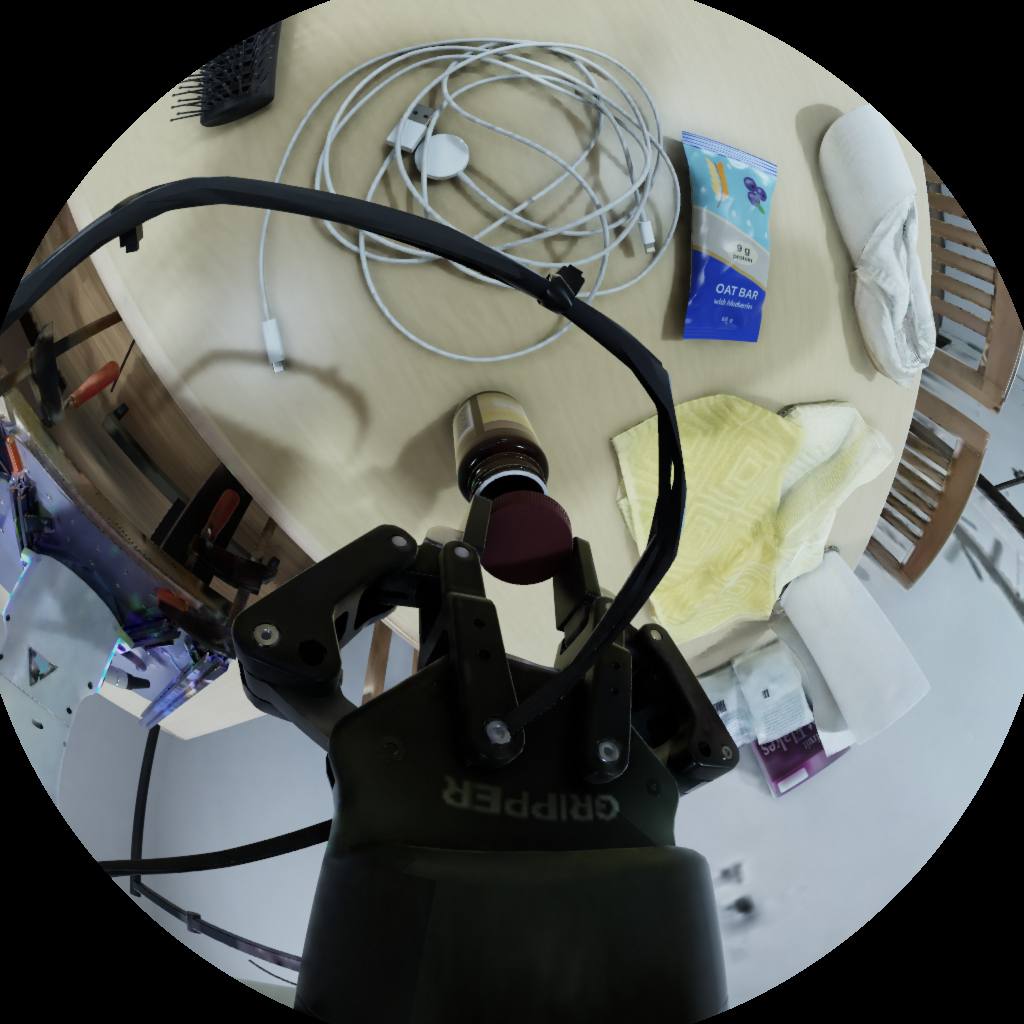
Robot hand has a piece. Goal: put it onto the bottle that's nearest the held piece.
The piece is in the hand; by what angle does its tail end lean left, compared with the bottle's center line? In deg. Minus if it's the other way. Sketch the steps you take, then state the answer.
Leading end at (523, 533)
10 mm back along its center line: (523, 546)
If it were straight, that would be at (528, 549)
The difference has a component of 3.7 px left
At about 2.46 px/mm, that's 3.7 / 2.46 = 1.5 mm
Its tail end leans asin(1.5 / 10) = 9° that way, so its leading end points right
Answer: 9
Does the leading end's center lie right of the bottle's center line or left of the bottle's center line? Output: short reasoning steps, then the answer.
Leading end at (523, 533), bottle at (511, 503)
Gap along the axis ≈ 17.4 mm
Pushed straight on, it lands at (516, 508)
Its miss has a component of 3.6 px right
Scale that way ≈ 2.18 px/mm
Offset = 3.6 / 2.18 = 1.7 mm
Answer: right
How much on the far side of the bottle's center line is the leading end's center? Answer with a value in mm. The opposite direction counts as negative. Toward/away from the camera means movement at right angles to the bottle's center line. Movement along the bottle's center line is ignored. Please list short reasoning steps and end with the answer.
Leading end at (523, 533), bottle at (511, 503)
Gap along the axis ≈ 17.4 mm
Pushed straight on, it lands at (516, 508)
Its miss has a component of 5.8 px away from the camera
Scale that way ≈ 1.68 px/mm
Offset = 5.8 / 1.68 = 3.5 mm
Answer: 3.5
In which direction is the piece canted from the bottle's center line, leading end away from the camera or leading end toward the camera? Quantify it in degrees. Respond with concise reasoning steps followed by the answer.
Leading end at (523, 533)
10 mm back along its center line: (523, 546)
If it were straight, that would be at (528, 549)
The difference has a component of 3.6 px toward the camera
At about 1.7 px/mm, that's 3.6 / 1.7 = 2.1 mm
Its tail end leans asin(2.1 / 10) = 12° that way, so its leading end points away from the camera
Answer: 12 degrees away
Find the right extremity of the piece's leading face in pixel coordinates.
(570, 524)
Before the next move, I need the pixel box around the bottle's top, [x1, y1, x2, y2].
[472, 470, 548, 532]
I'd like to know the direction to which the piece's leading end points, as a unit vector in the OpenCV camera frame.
[0.03, -0.49, 0.87]
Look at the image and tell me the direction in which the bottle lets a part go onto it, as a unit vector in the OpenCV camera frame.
[-0.17, -0.62, 0.76]
